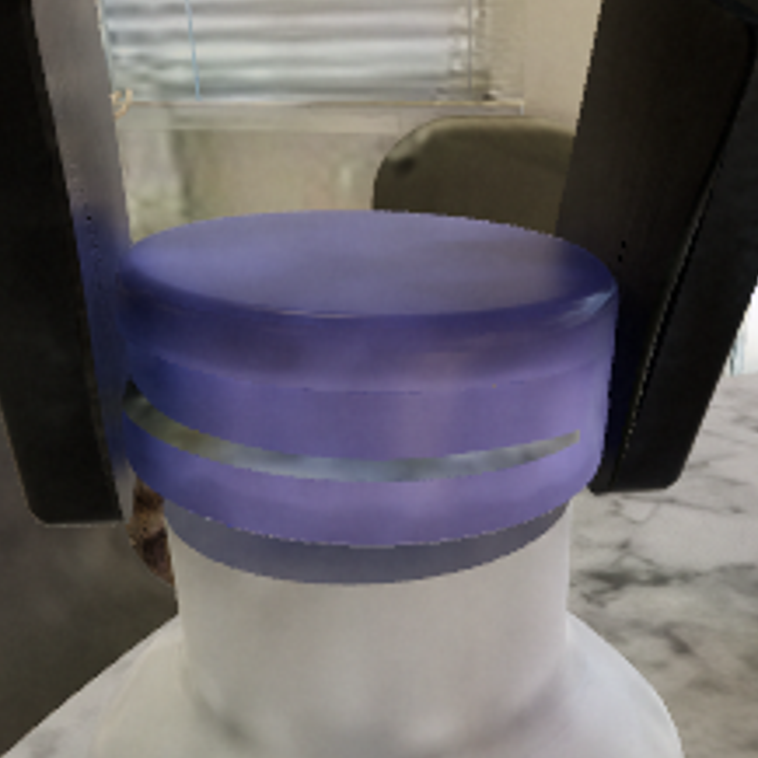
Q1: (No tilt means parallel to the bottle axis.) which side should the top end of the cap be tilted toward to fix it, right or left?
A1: left
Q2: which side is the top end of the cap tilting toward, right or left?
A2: right
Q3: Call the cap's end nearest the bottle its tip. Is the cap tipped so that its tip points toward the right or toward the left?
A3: Its tip points toward the left.
